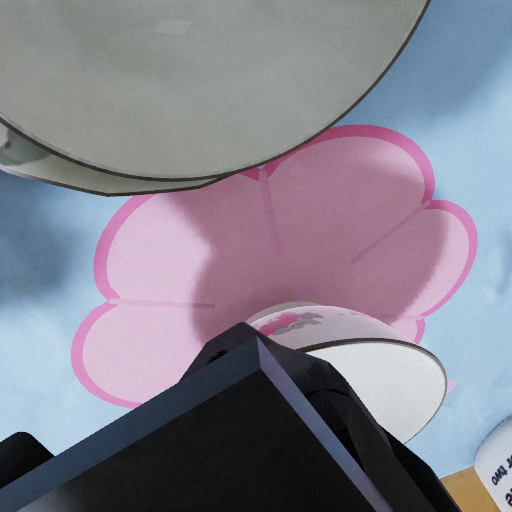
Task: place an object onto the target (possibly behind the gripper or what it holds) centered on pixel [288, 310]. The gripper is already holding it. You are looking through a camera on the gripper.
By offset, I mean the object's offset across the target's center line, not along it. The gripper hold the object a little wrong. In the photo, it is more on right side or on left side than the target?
Left side
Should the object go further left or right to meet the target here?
right
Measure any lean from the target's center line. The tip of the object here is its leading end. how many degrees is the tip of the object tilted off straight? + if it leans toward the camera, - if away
+2°
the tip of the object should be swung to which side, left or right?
left
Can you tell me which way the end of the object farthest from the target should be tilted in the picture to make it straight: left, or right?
Right
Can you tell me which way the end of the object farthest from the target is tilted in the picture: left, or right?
Left
